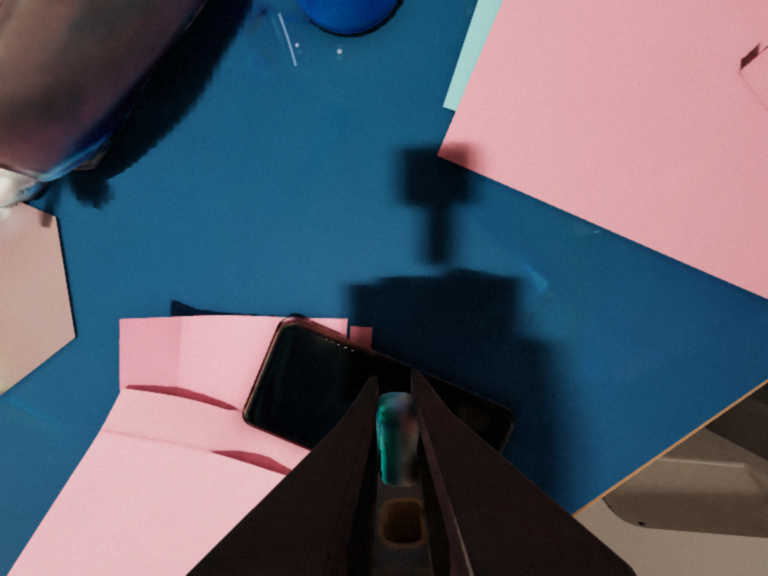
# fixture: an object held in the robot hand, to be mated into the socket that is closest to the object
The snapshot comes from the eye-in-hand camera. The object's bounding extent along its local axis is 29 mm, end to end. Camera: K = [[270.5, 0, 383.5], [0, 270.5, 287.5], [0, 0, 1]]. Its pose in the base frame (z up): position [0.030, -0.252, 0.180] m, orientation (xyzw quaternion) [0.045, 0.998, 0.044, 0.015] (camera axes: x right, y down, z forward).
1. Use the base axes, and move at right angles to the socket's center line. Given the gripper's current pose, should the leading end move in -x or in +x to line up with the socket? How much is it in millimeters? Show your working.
Move right ≈ -0.2 mm, along [-1.00, 0.00, -0.04]
Move away from the camera ≈ 3.7 mm, along [0.04, 0.00, -1.00]
x: -0.2 × -1.0 + 3.7 × 0.04 = 0.3 mm
So: +x, 0.3 mm

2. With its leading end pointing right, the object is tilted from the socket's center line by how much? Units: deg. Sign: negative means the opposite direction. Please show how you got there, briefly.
Leading end at [399, 474]
20 mm back along its center line: [397, 421]
If it were straight, that would be at [394, 421]
The difference has a component of 3.0 px right
At about 2.87 px/mm, that's 3.0 / 2.87 = 1.0 mm
Its rear end leans asin(1.0 / 20) = 3° that way, so its leading end points left
So: -3

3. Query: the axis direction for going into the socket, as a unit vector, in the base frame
[0.00, 1.00, 0.00]

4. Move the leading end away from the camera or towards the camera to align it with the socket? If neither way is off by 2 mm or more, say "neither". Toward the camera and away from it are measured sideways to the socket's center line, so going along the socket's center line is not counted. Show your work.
Leading end at [399, 474], socket at [403, 520]
Gap along the axis ≈ 21.7 mm
Pushed straight in, it lands at [404, 530]
Its miss has a component of 9.7 px towards the camera
Scale that way ≈ 2.61 px/mm
Offset = 9.7 / 2.61 = 3.7 mm
So: Away

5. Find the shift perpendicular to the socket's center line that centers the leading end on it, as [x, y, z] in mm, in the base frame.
[0.3, 0.0, -3.7]

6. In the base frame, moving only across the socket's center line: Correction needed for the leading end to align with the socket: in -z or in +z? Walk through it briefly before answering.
Move right ≈ -0.2 mm, along [-1.00, 0.00, -0.04]
Move away from the camera ≈ 3.7 mm, along [0.04, 0.00, -1.00]
z: -0.2 × -0.04 + 3.7 × -1.0 = -3.7 mm
So: -z
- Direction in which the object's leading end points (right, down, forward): [0.04, 0.99, 0.10]
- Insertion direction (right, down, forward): [0.09, 0.99, 0.09]
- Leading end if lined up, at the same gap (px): [398, 466]
